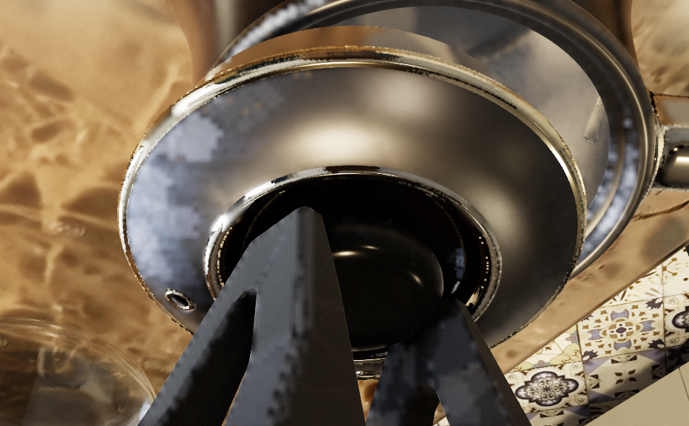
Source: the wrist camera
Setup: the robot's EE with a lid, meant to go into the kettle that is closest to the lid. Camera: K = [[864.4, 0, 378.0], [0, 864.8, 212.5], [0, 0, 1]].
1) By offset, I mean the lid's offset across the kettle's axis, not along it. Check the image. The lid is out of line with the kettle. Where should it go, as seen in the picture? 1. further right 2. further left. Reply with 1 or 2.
1
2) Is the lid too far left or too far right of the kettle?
left
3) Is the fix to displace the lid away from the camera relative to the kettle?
Yes
